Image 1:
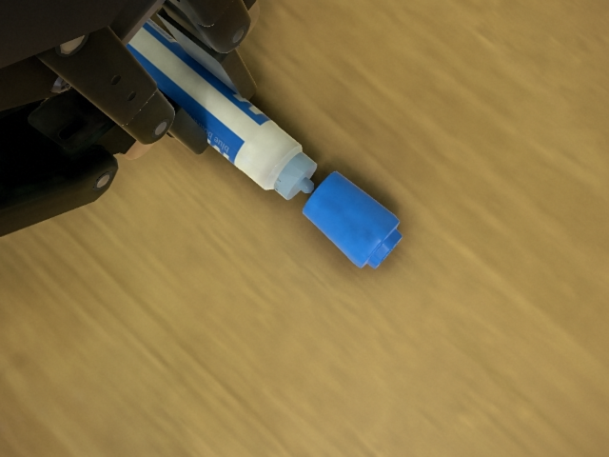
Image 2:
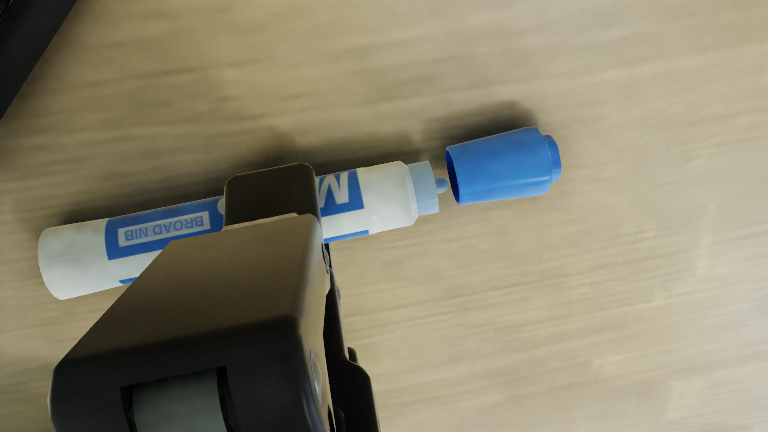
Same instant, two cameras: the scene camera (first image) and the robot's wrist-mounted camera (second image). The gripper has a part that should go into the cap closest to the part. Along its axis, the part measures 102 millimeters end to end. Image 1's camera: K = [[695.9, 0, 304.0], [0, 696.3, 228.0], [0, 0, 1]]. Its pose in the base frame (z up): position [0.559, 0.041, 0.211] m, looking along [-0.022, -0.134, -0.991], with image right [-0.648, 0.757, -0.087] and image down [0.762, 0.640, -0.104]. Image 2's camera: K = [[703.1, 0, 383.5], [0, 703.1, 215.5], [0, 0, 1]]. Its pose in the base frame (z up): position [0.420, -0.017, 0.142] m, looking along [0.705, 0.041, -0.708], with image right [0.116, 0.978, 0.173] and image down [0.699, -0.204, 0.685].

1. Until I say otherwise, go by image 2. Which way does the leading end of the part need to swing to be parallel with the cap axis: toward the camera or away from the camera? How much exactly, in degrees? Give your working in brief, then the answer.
Leading end at (448, 183)
50 mm back along its center line: (257, 221)
If it were straight, that would be at (258, 222)
The difference has a component of 0.1 px away from the camera
At about 0.53 px/mm, that's 0.1 / 0.53 = 0.2 mm
Its tail end leans asin(0.2 / 50) = 0° that way
Final answer: 0°

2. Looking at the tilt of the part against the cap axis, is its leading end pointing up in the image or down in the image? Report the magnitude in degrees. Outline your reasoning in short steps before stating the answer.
Leading end at (448, 183)
50 mm back along its center line: (257, 221)
If it were straight, that would be at (258, 222)
The difference has a component of 1.2 px up in the image
At about 3.9 px/mm, that's 1.2 / 3.9 = 0.3 mm
Its tail end leans asin(0.3 / 50) = 0° that way
Final answer: 0°
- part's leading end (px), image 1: (312, 190)
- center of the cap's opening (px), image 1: (319, 191)
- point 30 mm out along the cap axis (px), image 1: (243, 128)
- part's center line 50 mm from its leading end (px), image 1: (187, 86)
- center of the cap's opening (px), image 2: (452, 176)
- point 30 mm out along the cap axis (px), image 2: (339, 199)
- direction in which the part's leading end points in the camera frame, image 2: [0.98, -0.20, 0.04]
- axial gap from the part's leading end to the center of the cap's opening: 1.5 mm
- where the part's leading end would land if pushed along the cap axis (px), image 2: (453, 182)
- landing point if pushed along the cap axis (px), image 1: (316, 194)
